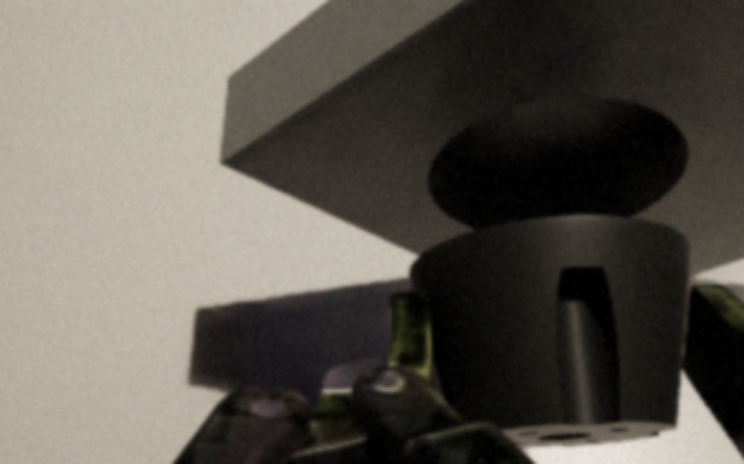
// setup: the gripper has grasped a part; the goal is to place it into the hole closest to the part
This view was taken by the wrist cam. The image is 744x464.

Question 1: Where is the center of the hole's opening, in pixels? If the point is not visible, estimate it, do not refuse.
(555, 177)
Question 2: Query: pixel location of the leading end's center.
(546, 267)
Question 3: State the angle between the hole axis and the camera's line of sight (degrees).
58 degrees
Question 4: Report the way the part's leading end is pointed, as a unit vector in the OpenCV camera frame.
[-0.05, -0.94, 0.33]
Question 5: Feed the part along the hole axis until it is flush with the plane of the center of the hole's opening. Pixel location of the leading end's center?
(535, 161)
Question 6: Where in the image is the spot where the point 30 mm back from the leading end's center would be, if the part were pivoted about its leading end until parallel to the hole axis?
(561, 395)
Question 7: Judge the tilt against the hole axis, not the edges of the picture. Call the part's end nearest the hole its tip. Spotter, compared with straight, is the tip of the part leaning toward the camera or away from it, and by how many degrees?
Toward the camera, 7°
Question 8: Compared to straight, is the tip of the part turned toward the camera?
Yes
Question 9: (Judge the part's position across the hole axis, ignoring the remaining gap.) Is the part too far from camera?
No
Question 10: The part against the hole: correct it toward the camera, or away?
away
